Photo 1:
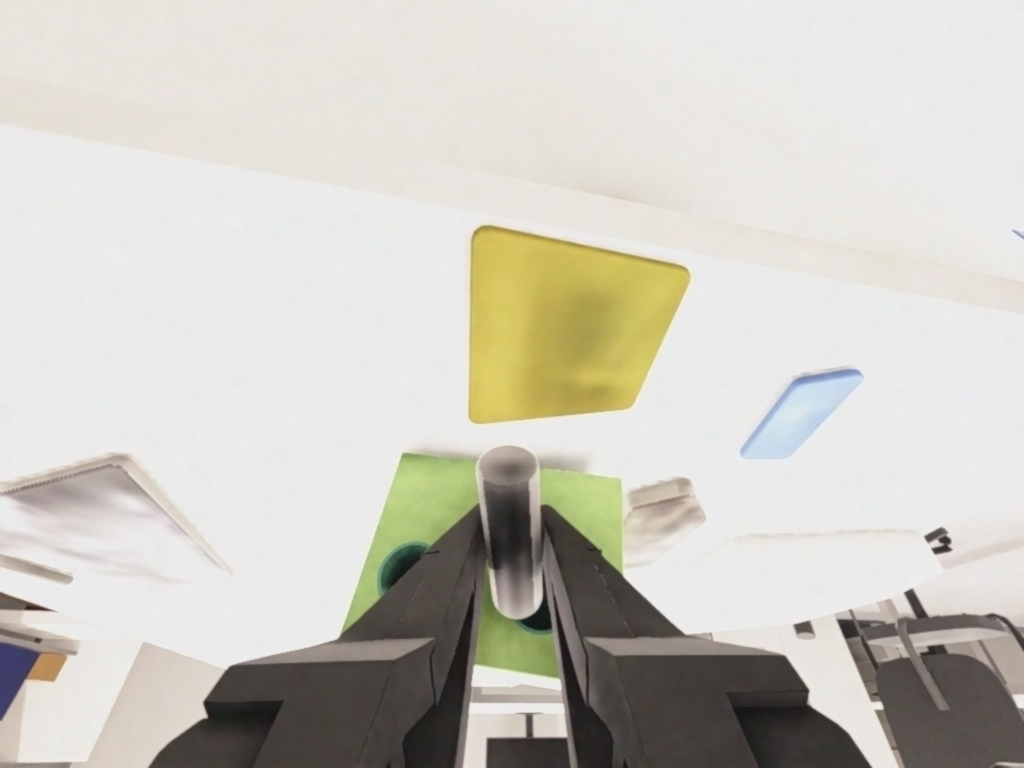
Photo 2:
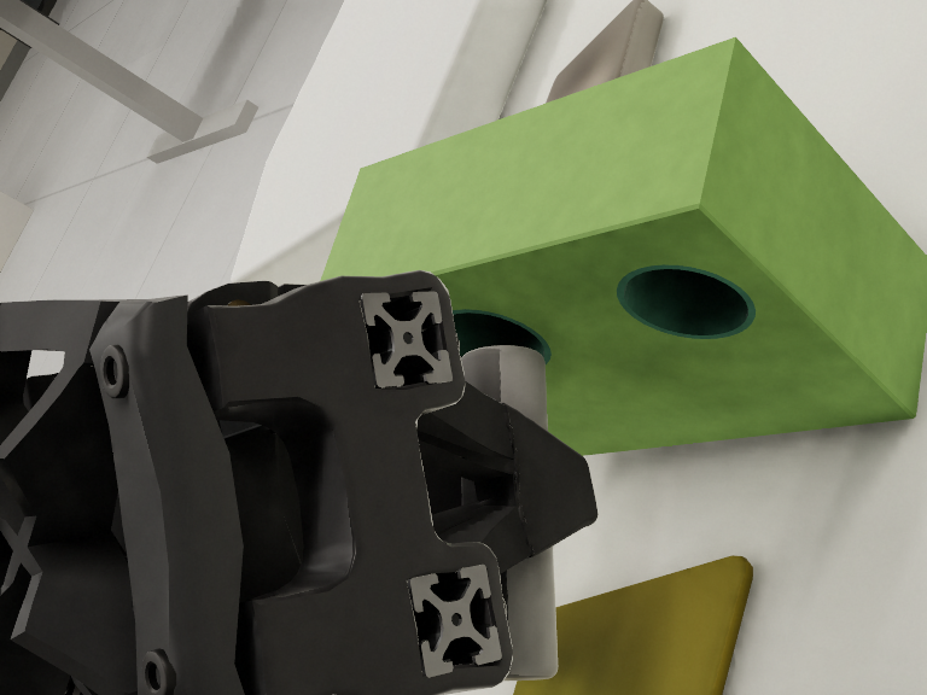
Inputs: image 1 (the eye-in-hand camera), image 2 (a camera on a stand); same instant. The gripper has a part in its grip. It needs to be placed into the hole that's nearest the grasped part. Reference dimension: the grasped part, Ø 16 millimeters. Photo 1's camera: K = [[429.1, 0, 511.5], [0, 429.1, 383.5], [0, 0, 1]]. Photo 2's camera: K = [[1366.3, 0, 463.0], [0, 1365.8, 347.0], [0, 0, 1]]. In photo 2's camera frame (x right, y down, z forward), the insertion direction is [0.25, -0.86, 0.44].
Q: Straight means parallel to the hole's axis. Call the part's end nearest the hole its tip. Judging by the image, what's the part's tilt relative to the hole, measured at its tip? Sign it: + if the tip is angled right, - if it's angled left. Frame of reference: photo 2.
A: -17°

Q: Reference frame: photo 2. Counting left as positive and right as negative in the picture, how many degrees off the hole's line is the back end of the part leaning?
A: -17°

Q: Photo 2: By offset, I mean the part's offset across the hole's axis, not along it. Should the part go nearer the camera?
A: No

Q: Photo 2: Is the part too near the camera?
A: Yes

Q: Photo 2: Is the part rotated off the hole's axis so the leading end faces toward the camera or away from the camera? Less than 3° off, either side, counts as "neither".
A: toward

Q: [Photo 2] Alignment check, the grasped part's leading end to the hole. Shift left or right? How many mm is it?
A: left, 2.6 mm

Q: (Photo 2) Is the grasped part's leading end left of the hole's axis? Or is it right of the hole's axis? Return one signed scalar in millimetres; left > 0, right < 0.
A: -2.6

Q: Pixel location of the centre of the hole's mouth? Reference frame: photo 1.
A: [540, 594]

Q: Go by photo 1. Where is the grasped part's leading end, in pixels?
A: [517, 597]

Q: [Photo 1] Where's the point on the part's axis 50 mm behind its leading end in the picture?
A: [509, 487]

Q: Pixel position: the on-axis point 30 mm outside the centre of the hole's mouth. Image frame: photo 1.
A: [543, 569]

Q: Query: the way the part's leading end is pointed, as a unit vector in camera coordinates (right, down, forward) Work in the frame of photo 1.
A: [0.05, 0.85, 0.53]

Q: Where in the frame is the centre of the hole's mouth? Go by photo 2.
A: [490, 342]

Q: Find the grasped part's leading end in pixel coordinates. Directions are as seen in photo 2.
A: [501, 354]

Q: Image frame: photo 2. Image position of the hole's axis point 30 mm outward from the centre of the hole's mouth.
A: [450, 482]

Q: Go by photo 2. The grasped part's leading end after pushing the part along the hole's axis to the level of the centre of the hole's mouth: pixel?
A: [508, 328]

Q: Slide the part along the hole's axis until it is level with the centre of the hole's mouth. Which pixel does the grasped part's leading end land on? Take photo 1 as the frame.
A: [517, 601]

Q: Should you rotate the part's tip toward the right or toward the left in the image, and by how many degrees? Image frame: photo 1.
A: Toward the left, 2°
